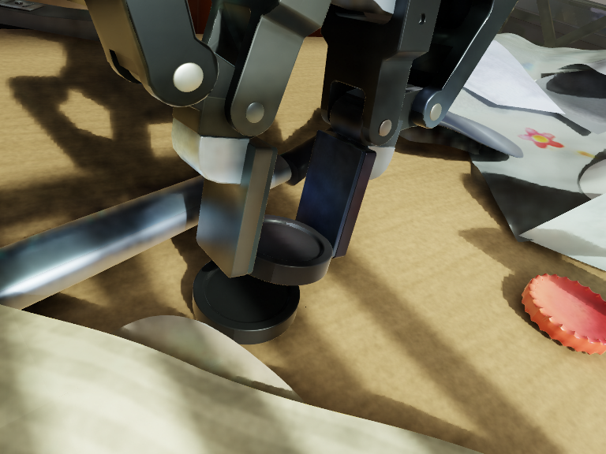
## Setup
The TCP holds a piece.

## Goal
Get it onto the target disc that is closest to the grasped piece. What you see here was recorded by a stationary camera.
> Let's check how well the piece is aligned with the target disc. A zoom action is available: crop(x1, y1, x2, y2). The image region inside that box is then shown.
crop(100, 120, 380, 400)
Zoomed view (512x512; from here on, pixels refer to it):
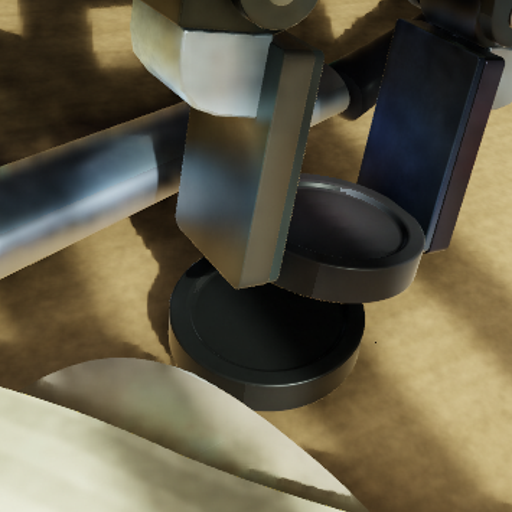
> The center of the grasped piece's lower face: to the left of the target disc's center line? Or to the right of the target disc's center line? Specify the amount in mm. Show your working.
Lower end at (324, 249), target disc at (269, 306)
Gap along the axis ≈ 5.8 mm
Pushed straight on, it lands at (320, 273)
Its miss has a component of 44.4 px to the right
Scale that way ≈ 5.92 px/mm
Offset = 44.4 / 5.92 = 7.5 mm
Answer: 7.5 mm right
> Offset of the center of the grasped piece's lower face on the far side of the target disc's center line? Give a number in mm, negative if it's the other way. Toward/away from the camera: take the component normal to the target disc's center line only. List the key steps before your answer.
Lower end at (324, 249), target disc at (269, 306)
Gap along the axis ≈ 5.8 mm
Pushed straight on, it lands at (320, 273)
Its miss has a component of 39.6 px further from the camera
Scale that way ≈ 4.23 px/mm
Offset = 39.6 / 4.23 = 9.4 mm
Answer: +9.4
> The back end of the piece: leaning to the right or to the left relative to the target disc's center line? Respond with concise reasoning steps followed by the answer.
Lower end at (324, 249)
10 mm back along its center line: (337, 197)
If it were straight, that would be at (332, 204)
The difference has a component of 4.4 px to the right
At about 6.12 px/mm, that's 4.4 / 6.12 = 0.7 mm
Its back end leans asin(0.7 / 10) = 4° that way, so its lower end points to the left
Answer: Right
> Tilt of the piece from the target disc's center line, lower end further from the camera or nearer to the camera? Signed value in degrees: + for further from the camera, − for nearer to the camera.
-13
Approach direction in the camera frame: [-0.17, 0.78, 0.61]
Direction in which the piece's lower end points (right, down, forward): [-0.24, 0.88, 0.41]
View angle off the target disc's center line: 43°
